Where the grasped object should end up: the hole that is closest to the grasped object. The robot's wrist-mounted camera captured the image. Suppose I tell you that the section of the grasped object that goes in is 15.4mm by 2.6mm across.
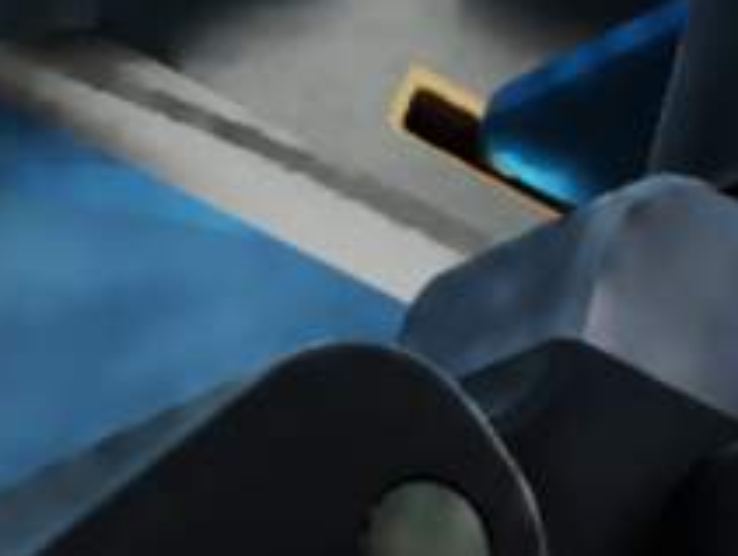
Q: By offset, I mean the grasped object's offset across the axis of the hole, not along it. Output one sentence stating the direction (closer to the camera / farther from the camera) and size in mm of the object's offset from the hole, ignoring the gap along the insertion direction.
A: The object is 5.2 mm closer to the camera.

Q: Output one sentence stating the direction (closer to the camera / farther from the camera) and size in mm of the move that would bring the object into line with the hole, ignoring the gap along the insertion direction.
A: Move it 5.2 mm farther from the camera.

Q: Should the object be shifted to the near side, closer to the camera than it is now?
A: No

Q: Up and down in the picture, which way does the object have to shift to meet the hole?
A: Up

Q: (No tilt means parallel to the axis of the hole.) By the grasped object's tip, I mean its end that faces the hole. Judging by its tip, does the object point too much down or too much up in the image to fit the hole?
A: down

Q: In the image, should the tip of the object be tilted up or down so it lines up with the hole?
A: up

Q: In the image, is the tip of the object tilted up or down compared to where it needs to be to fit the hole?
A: down

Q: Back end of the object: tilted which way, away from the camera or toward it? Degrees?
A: Away from the camera, 2.6°

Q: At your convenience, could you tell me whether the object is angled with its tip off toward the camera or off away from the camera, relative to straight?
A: Toward

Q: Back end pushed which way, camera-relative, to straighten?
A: Toward the camera.
